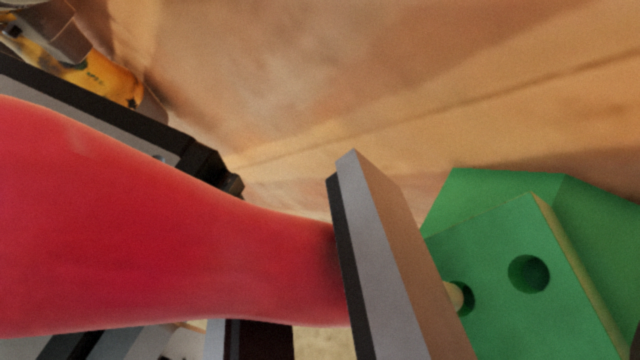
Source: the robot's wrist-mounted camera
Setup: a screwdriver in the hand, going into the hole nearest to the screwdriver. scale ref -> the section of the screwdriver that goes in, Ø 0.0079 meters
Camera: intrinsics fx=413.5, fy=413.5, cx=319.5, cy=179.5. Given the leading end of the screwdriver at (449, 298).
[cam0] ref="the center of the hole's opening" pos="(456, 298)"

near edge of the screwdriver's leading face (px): (463, 295)
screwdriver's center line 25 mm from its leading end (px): (403, 289)
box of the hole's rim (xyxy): [439, 280, 474, 317]
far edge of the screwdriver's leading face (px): (436, 300)
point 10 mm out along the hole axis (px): (443, 301)
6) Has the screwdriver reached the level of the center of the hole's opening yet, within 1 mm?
yes
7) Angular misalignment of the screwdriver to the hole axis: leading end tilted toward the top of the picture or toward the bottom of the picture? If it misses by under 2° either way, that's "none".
down
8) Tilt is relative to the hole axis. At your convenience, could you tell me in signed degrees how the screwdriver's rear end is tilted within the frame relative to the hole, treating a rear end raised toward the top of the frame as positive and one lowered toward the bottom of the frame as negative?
+8°
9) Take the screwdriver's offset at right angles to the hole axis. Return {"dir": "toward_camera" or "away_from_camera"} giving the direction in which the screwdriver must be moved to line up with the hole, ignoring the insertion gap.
{"dir": "toward_camera"}
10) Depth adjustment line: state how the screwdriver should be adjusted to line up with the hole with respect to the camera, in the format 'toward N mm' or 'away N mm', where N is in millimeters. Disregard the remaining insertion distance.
toward 1.6 mm
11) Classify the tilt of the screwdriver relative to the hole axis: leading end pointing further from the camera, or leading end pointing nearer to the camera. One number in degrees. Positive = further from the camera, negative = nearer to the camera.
-2
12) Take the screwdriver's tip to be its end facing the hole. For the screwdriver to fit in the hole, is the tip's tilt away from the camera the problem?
No
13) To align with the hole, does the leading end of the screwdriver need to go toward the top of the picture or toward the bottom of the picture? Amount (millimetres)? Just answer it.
0.5 mm down
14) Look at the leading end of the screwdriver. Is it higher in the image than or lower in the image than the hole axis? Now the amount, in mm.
0.5 mm higher
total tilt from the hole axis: 8°
